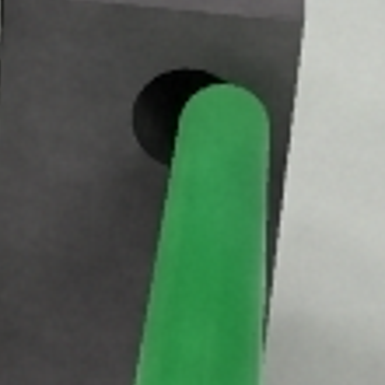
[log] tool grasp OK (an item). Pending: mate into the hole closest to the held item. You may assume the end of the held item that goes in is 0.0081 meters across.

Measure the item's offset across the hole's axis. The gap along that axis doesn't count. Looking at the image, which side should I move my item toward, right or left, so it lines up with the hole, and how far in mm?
Left, 3.3 mm
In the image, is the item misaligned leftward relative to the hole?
No
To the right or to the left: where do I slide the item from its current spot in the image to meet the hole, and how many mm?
To the left, 3.3 mm
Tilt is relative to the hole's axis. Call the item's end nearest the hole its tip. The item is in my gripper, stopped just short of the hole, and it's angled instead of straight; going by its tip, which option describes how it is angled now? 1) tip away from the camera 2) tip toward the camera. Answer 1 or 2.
1
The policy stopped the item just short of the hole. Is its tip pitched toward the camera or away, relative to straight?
Its tip is pitched away from the camera.
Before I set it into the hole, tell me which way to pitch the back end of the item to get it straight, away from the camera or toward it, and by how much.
Away from the camera by 2.7°
